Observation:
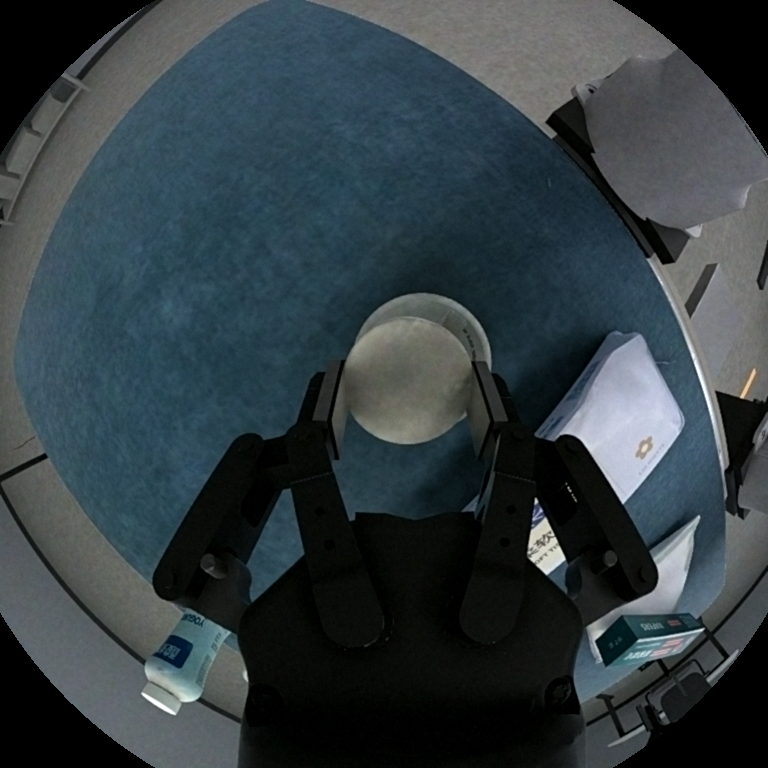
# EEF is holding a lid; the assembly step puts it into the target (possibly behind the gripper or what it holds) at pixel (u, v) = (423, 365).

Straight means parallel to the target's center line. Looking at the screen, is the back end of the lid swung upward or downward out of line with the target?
downward
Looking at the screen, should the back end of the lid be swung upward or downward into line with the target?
upward
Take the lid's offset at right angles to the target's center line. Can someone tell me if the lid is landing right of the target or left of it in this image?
It's landing left of it.
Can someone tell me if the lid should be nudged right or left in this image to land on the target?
It should be nudged right.
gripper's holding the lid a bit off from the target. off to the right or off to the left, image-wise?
to the left
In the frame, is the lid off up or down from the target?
down
